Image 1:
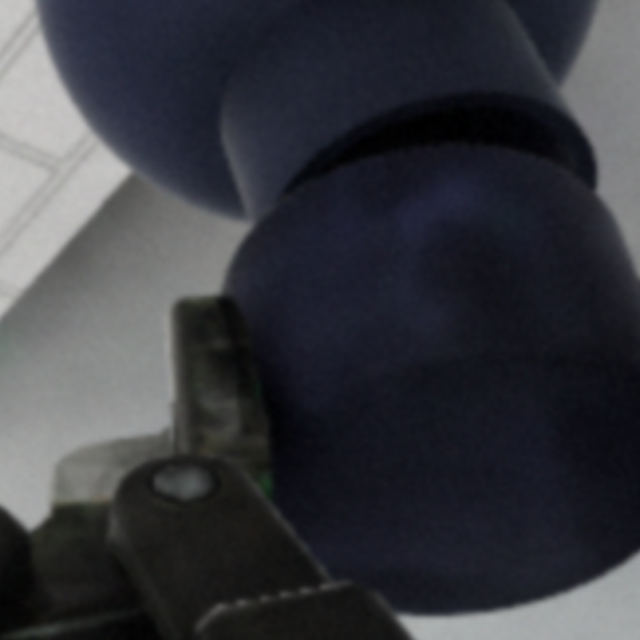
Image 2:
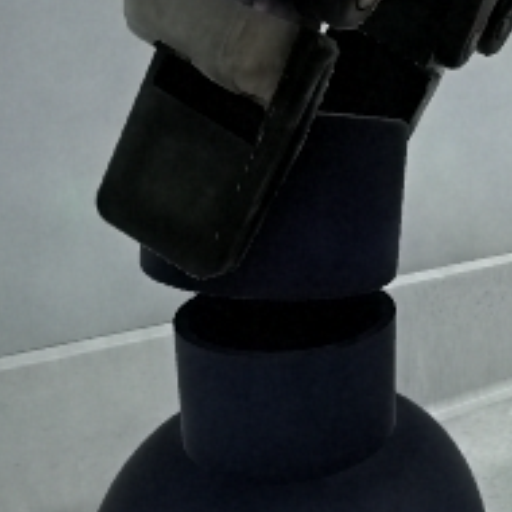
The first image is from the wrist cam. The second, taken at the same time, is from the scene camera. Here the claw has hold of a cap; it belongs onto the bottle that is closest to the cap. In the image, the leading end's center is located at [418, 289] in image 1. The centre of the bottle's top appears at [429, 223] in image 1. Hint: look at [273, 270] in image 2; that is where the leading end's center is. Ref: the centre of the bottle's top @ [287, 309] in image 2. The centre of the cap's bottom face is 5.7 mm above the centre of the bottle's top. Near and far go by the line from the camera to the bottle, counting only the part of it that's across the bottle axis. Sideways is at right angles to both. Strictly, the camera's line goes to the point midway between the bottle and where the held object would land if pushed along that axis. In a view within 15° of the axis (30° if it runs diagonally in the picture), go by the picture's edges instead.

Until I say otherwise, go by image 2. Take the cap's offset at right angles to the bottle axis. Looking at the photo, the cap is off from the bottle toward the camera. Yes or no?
No

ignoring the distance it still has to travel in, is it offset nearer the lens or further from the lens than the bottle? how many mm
further from the lens, 4.2 mm

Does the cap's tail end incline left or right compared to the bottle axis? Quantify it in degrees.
5 deg right

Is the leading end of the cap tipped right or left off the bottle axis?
left

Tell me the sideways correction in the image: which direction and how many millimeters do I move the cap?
Right, 2.1 mm

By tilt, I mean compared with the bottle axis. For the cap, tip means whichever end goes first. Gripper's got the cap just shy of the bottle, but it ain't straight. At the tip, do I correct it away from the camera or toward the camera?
Away

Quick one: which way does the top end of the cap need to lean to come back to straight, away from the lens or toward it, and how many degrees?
Toward the lens, 6°

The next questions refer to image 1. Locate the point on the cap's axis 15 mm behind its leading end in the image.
[443, 397]

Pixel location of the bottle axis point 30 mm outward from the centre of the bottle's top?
[529, 444]

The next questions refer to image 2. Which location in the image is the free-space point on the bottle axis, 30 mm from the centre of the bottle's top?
[281, 133]

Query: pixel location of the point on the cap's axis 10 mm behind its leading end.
[276, 212]

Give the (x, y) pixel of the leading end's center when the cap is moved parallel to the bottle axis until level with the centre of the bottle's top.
[274, 300]

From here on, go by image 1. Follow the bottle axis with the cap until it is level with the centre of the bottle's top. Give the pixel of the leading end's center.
[402, 251]
